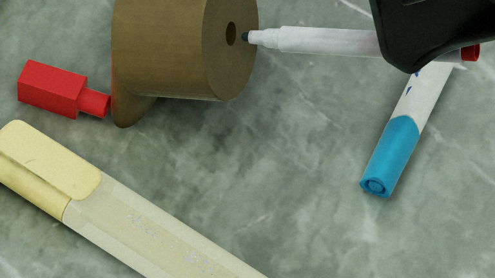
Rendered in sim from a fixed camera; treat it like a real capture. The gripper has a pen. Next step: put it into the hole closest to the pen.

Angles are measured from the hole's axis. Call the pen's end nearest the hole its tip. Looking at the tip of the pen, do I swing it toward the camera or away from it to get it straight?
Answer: Away
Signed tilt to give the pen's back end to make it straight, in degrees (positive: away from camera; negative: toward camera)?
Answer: -2°
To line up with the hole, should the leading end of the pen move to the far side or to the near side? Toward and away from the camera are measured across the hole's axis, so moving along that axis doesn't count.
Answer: far side
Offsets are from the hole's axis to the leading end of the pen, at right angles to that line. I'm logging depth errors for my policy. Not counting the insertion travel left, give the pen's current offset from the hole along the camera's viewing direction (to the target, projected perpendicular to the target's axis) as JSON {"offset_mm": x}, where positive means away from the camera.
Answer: {"offset_mm": -3.7}
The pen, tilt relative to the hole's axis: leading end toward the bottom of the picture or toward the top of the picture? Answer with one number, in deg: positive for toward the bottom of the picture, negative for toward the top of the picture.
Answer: 0
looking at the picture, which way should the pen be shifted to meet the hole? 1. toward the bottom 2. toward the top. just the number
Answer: 2
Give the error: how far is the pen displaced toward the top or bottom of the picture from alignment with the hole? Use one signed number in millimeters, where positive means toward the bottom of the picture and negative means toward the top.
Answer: +0.8 mm
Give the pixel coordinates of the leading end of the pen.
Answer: [241, 36]
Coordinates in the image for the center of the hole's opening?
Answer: [230, 33]
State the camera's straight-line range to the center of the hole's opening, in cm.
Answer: 66.1 cm
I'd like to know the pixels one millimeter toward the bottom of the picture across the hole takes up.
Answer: 2.8
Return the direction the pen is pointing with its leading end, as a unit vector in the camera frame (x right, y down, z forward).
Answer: [-0.92, -0.07, 0.39]
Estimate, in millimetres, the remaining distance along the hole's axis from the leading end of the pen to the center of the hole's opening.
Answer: 5.9 mm
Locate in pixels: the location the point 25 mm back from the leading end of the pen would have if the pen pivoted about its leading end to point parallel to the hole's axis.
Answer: [306, 40]
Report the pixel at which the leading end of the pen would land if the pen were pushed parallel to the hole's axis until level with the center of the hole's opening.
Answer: [226, 35]
